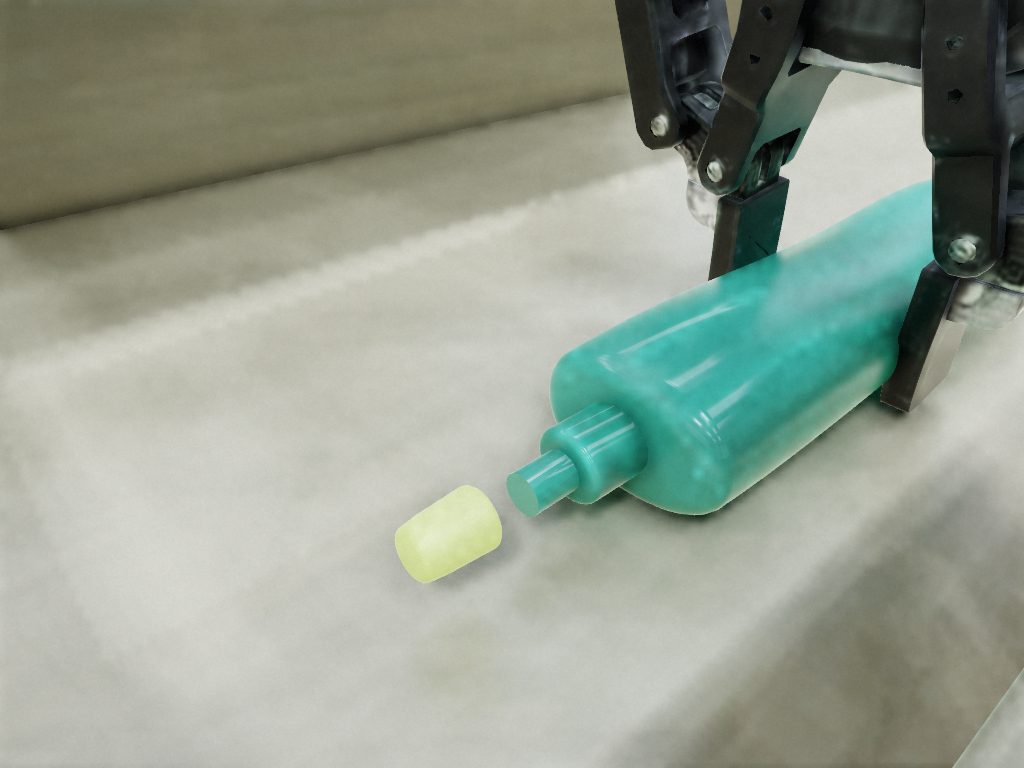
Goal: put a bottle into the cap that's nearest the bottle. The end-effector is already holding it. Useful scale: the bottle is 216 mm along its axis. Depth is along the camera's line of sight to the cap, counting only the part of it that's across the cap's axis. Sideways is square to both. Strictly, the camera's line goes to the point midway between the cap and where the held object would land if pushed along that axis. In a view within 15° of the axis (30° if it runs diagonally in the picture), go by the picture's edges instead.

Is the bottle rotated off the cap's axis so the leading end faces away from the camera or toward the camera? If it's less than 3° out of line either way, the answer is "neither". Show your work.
Leading end at [522, 495]
50 mm back along its center line: [695, 389]
If it were straight, that would be at [694, 393]
The difference has a component of 3.1 px toward the camera
At about 3.38 px/mm, that's 3.1 / 3.38 = 0.9 mm
Its back end leans asin(0.9 / 50) = 1° that way, so its leading end points away from the camera
=> neither
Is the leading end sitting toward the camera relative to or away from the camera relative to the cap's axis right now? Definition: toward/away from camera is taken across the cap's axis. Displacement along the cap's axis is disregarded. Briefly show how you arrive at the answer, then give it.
Leading end at [522, 495], cap at [481, 514]
Gap along the axis ≈ 9.8 mm
Pushed straight in, it lands at [479, 519]
Its miss has a component of 4.4 px away from the camera
Scale that way ≈ 2.68 px/mm
Offset = 4.4 / 2.68 = 1.6 mm
=> away
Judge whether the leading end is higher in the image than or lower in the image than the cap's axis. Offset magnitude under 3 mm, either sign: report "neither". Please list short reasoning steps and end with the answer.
Leading end at [522, 495], cap at [481, 514]
Gap along the axis ≈ 9.8 mm
Pushed straight in, it lands at [479, 519]
Its miss has a component of 3.2 px down in the image
Scale that way ≈ 5.91 px/mm
Offset = 3.2 / 5.91 = 0.5 mm
=> neither
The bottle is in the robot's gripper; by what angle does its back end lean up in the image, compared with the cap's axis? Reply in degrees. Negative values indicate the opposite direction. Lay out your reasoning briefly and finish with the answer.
Leading end at [522, 495]
50 mm back along its center line: [695, 389]
If it were straight, that would be at [694, 393]
The difference has a component of 3.8 px up in the image
At about 4.69 px/mm, that's 3.8 / 4.69 = 0.8 mm
Its back end leans asin(0.8 / 50) = 1° that way, so its leading end points down in the image
=> 1
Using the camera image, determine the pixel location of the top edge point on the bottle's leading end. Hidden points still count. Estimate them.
[509, 474]
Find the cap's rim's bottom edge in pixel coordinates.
[496, 540]
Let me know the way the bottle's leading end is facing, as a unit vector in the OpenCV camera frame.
[-0.75, 0.37, -0.54]
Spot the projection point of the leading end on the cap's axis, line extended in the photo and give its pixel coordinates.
[524, 490]
